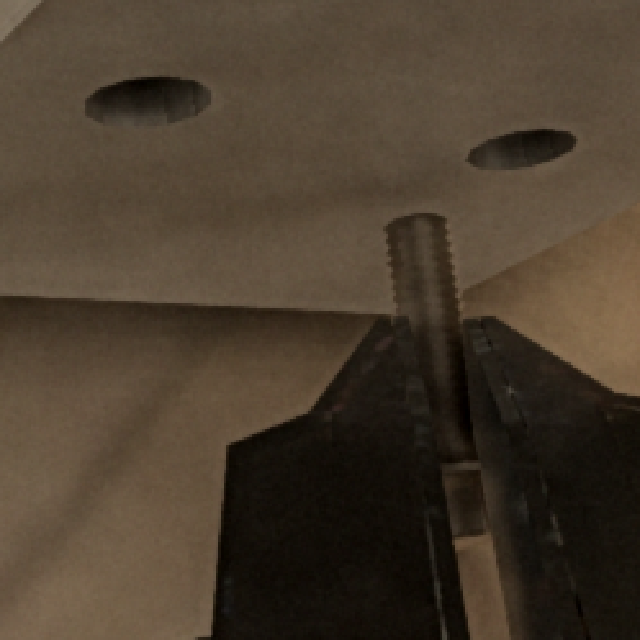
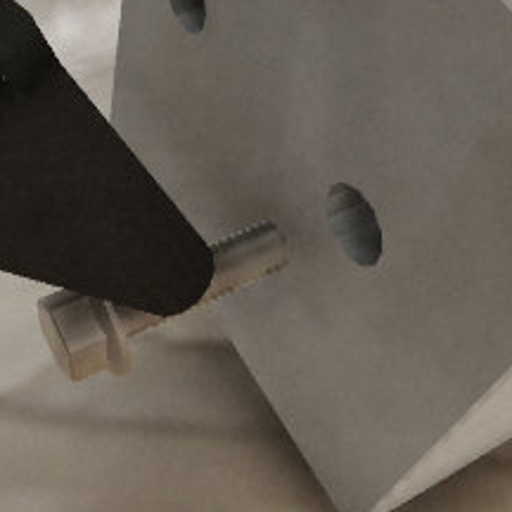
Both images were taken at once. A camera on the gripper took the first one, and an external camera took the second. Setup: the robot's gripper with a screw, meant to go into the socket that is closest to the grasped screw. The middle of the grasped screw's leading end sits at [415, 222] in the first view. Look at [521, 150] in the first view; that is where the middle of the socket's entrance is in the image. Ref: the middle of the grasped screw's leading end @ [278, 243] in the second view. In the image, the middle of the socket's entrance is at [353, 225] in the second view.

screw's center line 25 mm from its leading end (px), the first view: [459, 524]
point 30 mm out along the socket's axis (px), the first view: [589, 517]
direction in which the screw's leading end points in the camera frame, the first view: [-0.13, -0.93, 0.35]
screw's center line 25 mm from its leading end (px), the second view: [67, 334]
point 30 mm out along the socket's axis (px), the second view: [82, 343]
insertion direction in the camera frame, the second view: [0.84, -0.35, 0.41]
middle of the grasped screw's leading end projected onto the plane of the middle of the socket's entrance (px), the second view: [305, 231]
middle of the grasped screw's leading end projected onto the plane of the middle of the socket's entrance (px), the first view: [409, 181]
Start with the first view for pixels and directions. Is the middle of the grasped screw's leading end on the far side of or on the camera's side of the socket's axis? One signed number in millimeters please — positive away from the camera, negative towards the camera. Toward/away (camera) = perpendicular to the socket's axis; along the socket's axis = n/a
+3.0
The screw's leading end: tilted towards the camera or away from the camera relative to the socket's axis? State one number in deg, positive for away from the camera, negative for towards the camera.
-0.4
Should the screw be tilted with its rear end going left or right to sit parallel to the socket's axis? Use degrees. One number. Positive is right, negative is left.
+0.7
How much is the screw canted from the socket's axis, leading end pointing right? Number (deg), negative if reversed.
+0.7
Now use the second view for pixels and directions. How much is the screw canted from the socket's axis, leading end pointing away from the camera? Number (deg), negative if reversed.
-0.8
